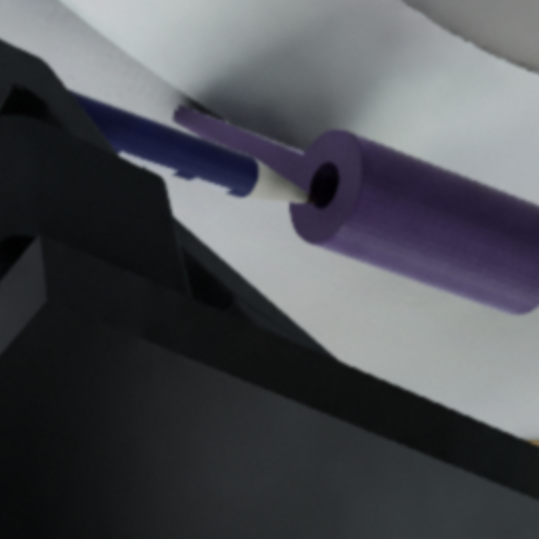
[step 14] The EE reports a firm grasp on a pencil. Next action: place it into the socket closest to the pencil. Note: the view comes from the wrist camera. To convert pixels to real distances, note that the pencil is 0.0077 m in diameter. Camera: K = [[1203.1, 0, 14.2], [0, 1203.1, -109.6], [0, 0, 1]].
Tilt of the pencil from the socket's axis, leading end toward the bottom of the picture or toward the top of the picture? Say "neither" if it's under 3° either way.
neither
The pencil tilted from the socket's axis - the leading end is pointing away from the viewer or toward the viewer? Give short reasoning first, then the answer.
If it were straight, the pencil would be seen about 57° from end-on
It's seen about 47° from end-on
Its tail end leans 57 - 47 = 10° toward the viewer, so its leading end points away from the viewer
Answer: away
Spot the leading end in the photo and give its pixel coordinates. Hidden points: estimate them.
[316, 201]
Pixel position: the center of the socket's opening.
[324, 185]
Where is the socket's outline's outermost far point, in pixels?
[311, 180]
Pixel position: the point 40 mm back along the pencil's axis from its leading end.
[145, 141]
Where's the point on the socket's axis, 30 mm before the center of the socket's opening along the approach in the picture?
[184, 133]
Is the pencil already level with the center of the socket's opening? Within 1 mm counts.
yes
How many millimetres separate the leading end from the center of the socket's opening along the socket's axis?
0.5 mm
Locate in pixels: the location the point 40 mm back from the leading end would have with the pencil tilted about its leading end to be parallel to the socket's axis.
[127, 132]
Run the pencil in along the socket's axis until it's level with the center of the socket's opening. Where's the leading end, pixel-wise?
[318, 202]
